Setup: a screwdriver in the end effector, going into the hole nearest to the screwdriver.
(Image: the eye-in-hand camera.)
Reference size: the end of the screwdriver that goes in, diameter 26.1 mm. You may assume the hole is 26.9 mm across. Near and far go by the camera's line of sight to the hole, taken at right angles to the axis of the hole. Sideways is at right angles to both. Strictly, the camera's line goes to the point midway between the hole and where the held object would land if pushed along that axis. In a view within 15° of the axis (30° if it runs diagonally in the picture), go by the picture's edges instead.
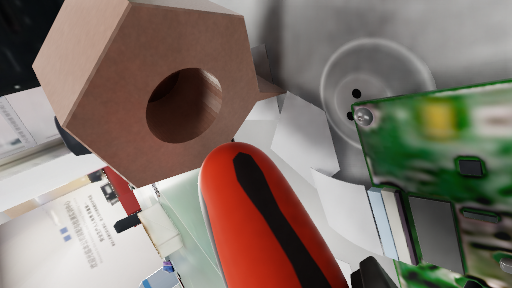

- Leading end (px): (225, 153)
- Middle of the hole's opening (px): (187, 108)
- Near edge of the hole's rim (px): (160, 81)
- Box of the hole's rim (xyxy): [145, 67, 222, 143]
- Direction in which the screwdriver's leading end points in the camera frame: [-0.41, -0.71, 0.56]
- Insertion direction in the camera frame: [-0.65, -0.54, 0.54]
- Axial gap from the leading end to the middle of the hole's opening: 15.1 mm
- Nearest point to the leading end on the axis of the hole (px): (214, 132)
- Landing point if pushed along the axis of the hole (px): (200, 130)

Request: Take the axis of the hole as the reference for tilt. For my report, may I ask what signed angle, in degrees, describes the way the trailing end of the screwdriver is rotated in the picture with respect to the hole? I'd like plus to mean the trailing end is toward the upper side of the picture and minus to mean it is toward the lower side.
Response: -17°

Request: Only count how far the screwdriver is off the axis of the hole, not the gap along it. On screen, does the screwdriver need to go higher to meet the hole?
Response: Yes

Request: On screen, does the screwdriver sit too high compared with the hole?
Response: No

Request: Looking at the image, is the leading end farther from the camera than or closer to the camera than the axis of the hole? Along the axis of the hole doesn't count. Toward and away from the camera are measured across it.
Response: Farther
